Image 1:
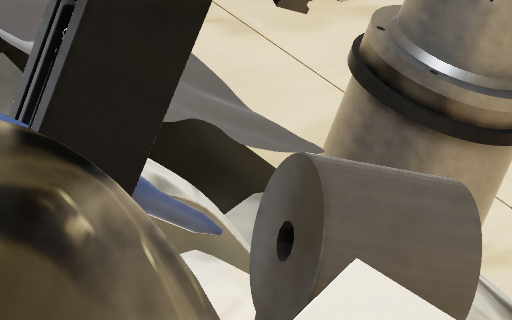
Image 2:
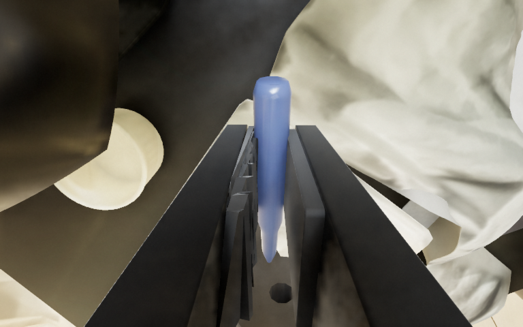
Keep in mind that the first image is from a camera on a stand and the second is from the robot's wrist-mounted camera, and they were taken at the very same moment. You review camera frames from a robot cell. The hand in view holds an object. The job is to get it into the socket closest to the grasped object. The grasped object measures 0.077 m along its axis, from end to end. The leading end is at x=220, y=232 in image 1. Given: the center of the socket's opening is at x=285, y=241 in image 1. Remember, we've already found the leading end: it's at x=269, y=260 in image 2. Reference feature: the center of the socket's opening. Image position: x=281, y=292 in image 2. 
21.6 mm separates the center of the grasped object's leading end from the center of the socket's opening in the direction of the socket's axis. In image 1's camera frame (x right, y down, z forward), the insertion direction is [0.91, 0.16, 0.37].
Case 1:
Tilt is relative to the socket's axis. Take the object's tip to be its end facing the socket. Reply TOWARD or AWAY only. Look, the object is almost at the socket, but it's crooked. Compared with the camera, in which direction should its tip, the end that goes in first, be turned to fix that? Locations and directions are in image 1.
TOWARD
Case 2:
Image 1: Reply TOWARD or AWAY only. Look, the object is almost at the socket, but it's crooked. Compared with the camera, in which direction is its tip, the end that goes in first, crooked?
AWAY
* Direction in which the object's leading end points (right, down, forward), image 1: [0.80, 0.38, 0.46]
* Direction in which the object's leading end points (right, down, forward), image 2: [0.01, 0.81, 0.59]
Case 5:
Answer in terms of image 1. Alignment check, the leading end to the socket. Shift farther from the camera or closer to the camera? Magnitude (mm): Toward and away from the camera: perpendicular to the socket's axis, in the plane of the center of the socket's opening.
Farther, 6.6 mm
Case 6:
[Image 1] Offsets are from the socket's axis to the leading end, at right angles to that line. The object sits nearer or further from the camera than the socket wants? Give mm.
Nearer, 6.6 mm.
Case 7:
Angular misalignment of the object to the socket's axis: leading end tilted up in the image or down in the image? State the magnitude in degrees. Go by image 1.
Down, 13.1°
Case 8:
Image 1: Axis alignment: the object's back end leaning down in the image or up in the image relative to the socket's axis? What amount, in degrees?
Up, 13.1°
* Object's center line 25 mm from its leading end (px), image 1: x=141, y=197
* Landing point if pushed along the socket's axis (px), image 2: x=268, y=297
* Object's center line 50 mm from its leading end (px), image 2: x=271, y=168
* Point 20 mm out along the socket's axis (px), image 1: x=217, y=230
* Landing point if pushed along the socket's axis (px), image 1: x=294, y=243
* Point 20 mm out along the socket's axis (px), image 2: x=282, y=259
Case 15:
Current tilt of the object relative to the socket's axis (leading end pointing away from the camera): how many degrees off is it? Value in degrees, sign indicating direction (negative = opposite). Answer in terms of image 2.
14.8
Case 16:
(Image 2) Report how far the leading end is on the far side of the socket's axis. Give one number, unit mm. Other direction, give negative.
-3.2
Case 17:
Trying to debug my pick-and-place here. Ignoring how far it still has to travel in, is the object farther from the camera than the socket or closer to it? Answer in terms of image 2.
Closer
